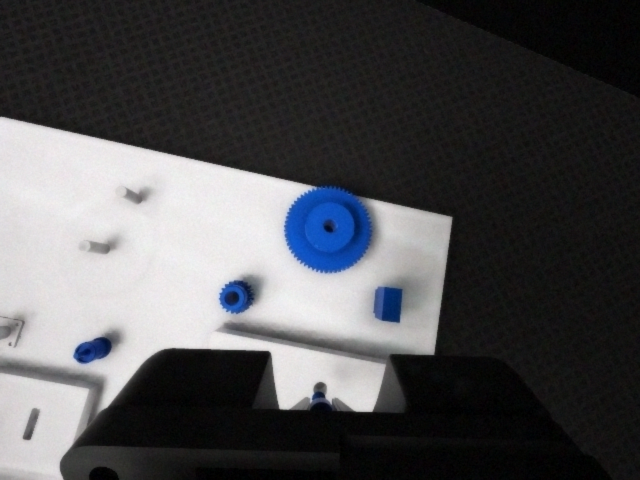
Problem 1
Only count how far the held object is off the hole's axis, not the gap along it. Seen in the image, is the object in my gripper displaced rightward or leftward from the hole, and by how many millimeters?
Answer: Leftward, 2.1 mm
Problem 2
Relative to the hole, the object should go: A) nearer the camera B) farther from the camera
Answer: B
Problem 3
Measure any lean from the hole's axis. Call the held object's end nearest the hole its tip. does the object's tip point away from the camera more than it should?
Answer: yes
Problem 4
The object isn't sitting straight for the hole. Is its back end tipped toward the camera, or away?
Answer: Toward
